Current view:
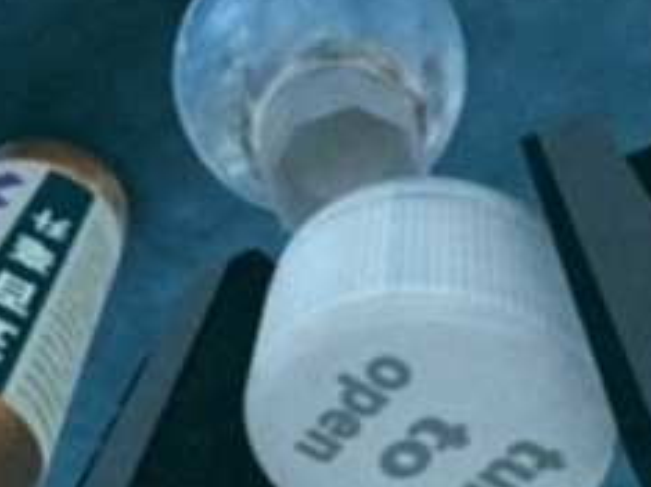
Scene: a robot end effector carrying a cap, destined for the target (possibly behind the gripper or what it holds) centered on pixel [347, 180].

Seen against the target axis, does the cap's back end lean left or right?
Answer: Left

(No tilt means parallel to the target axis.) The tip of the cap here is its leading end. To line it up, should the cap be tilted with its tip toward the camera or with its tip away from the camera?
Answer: Tilt it 4° with its tip toward the camera.
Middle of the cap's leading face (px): [424, 313]
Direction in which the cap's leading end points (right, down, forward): [0.13, -0.48, 0.87]
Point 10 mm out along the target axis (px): [355, 213]
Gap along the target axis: 34.1 mm
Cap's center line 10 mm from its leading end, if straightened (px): [450, 385]
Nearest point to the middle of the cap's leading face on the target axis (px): [386, 330]
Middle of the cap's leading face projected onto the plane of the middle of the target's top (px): [372, 167]
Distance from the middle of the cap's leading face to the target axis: 4.3 mm
